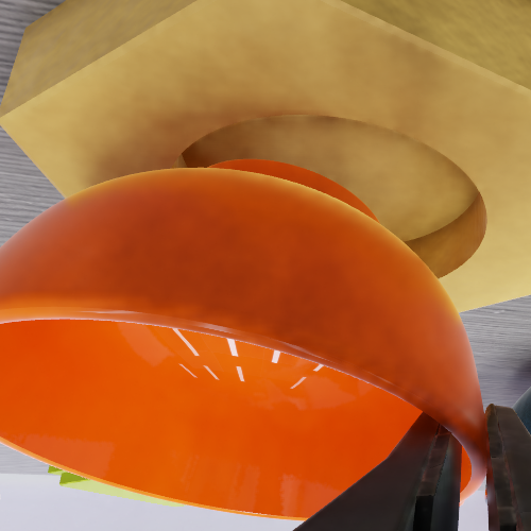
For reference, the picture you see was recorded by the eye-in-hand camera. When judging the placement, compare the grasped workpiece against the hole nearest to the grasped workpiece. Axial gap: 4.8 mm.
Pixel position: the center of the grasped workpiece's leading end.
(287, 230)

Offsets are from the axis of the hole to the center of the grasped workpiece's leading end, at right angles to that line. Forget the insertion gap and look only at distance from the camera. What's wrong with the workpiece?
Too close to the camera.

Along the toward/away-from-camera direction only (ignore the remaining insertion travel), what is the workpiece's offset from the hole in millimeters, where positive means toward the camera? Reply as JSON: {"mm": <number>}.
{"mm": 1}

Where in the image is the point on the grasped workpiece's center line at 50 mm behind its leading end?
(237, 410)

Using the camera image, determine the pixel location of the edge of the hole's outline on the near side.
(348, 118)

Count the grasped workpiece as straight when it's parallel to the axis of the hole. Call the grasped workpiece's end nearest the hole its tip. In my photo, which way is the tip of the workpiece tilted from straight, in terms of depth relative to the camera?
Away from the camera

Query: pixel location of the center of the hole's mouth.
(333, 223)

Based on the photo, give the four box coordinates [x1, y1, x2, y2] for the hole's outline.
[168, 114, 487, 294]

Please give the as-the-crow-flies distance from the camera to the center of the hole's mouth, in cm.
18.4 cm

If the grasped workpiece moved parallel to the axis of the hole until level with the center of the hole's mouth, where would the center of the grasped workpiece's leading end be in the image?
(289, 214)

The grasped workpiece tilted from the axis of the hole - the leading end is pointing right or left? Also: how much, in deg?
Right, 7°

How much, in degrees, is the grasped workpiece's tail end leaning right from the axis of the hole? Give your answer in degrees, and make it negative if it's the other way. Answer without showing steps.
-7

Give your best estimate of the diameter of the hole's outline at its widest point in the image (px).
322 px

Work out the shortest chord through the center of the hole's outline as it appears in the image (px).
176 px

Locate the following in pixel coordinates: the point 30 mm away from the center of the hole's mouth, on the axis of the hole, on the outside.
(325, 327)
